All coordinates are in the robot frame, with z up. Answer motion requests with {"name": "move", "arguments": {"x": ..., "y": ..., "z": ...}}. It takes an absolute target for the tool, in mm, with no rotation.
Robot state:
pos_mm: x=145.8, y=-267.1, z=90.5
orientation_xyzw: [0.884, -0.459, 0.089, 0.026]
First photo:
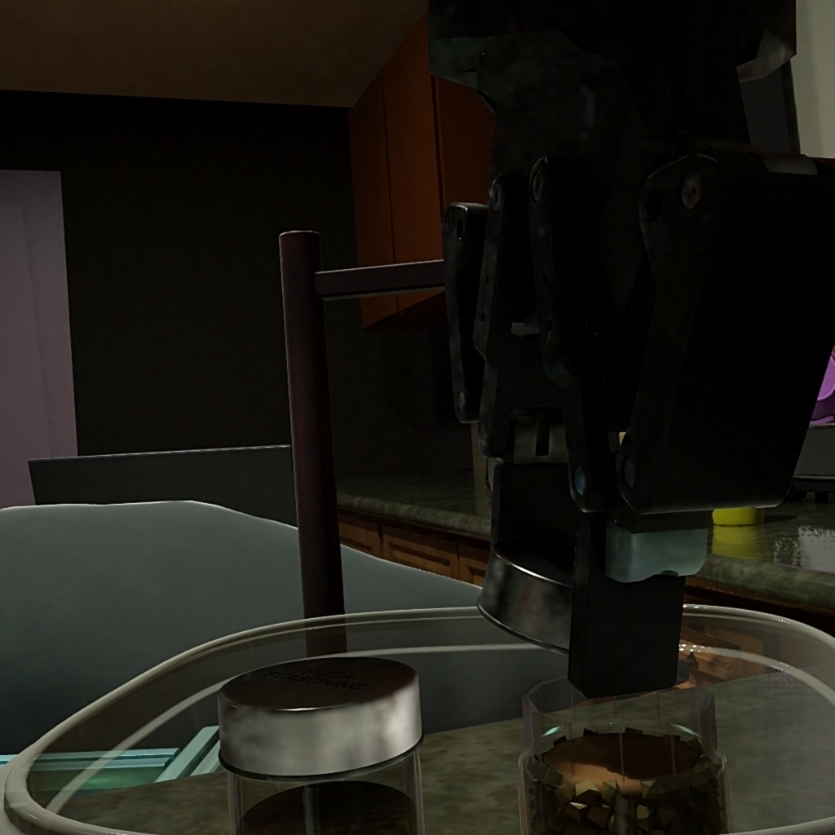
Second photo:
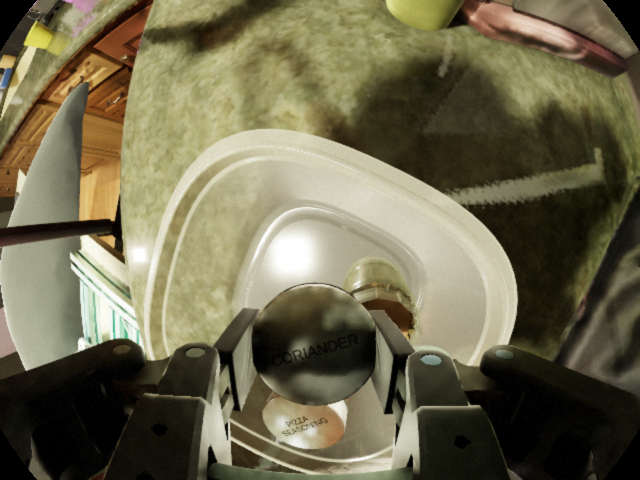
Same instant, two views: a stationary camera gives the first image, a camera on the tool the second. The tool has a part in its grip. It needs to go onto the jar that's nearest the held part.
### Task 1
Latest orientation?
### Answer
[0.884, -0.459, 0.089, 0.026]
